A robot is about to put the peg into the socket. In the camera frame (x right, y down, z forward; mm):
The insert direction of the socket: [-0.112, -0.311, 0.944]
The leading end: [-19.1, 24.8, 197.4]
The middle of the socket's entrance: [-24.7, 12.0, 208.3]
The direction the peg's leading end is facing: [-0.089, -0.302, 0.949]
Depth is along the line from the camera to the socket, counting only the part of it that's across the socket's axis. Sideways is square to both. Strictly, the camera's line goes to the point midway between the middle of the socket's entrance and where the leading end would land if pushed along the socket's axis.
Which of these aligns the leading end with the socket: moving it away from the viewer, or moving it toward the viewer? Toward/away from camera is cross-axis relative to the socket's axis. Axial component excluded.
Toward
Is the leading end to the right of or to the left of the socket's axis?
Right
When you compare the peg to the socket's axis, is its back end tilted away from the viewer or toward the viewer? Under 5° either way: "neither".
neither
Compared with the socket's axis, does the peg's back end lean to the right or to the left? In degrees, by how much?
Left, 1°
